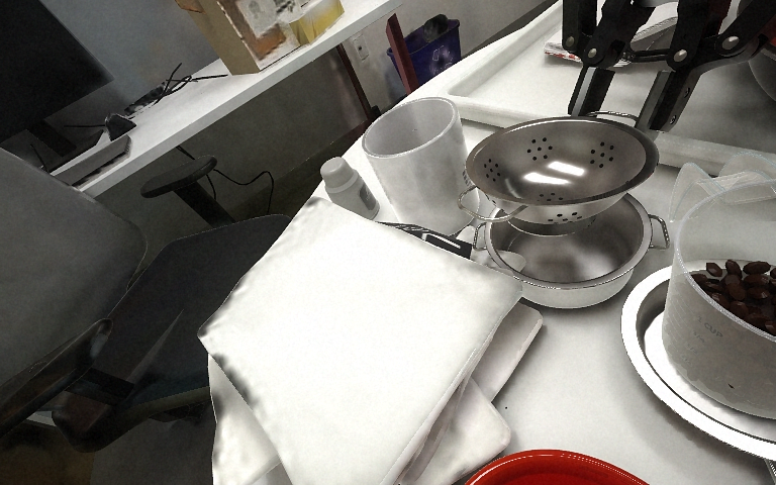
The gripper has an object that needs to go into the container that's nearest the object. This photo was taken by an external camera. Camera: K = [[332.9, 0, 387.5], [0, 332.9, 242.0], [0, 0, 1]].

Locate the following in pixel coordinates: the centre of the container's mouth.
(559, 226)
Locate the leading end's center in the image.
(548, 208)
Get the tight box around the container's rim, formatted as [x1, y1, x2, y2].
[490, 181, 642, 282]
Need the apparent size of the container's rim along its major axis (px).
151 px
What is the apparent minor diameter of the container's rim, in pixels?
100 px
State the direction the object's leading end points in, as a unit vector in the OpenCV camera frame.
[0.26, 0.73, 0.63]
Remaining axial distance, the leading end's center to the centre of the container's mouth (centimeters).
1.46 cm
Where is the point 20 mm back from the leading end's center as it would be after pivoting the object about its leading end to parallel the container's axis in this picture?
(547, 186)
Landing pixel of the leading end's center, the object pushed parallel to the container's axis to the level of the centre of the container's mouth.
(549, 223)
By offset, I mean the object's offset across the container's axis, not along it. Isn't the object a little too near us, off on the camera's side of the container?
No
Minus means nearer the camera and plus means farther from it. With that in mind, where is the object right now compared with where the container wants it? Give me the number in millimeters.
+3.3 mm
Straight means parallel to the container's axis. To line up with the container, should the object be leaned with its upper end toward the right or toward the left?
Its upper end should be leaned toward the left.
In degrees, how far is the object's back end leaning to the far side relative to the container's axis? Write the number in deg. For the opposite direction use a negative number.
7.5
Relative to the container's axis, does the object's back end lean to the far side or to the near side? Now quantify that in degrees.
far side, 7.5 degrees
